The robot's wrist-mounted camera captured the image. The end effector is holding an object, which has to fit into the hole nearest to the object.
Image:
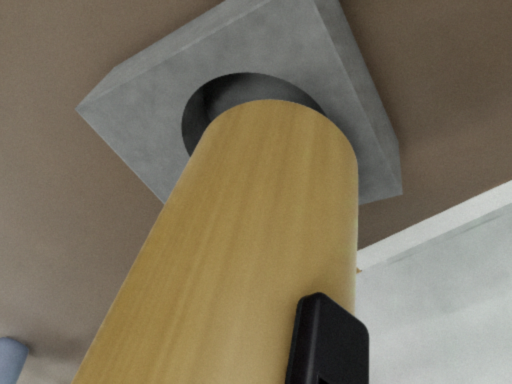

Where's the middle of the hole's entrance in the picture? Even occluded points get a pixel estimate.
(255, 145)
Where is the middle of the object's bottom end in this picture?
(275, 169)
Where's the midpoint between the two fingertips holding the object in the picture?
(319, 319)
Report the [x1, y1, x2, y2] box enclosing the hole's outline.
[181, 72, 335, 200]
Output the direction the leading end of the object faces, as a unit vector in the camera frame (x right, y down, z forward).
[0.19, -0.65, 0.74]
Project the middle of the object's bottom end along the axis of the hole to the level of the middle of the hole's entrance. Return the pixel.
(280, 151)
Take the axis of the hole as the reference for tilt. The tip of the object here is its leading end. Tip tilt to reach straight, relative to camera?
3° toward the camera.
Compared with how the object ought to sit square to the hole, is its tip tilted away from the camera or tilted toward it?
Away from the camera
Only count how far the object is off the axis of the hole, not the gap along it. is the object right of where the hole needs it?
yes
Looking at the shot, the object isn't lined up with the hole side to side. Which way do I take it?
Left
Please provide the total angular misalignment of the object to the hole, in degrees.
3
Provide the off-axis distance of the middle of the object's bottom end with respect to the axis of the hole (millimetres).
14
